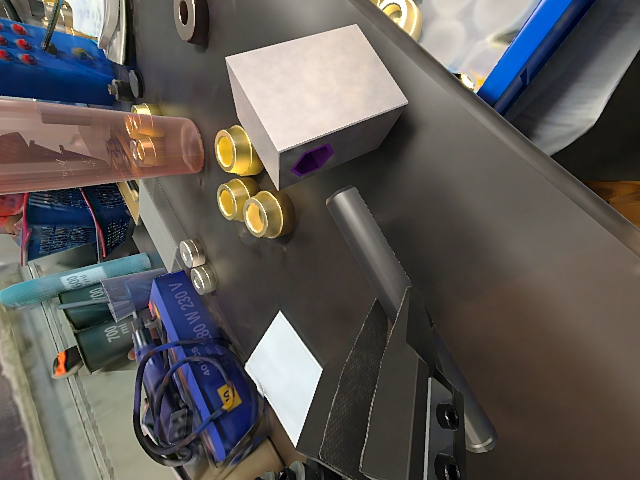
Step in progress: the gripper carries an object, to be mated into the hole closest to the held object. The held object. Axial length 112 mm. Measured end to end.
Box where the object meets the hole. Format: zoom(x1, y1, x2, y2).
zoom(230, 100, 450, 320)
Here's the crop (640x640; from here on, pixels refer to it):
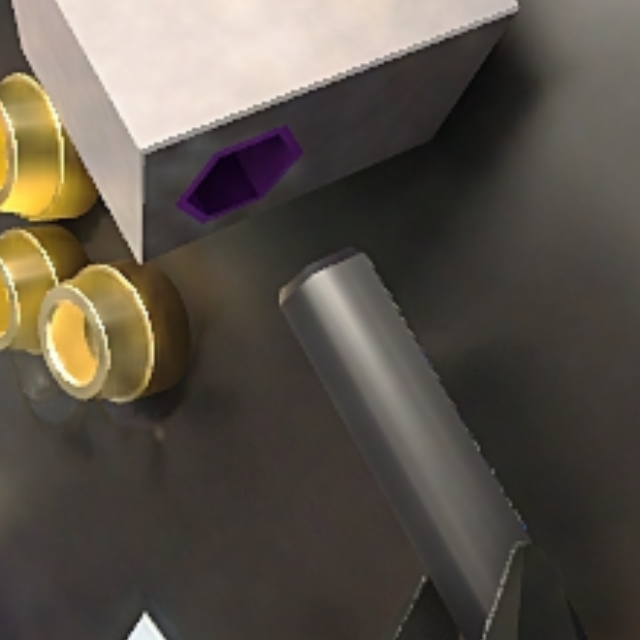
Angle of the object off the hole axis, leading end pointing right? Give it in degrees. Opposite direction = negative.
1
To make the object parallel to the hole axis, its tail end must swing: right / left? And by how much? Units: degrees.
1° right
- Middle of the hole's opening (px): x=241, y=177
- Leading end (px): x=320, y=272
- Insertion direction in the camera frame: [-0.48, -0.87, 0.13]
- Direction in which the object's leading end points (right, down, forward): [-0.47, -0.87, 0.14]
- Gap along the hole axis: 20 mm
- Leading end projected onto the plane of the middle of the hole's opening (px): x=258, y=167
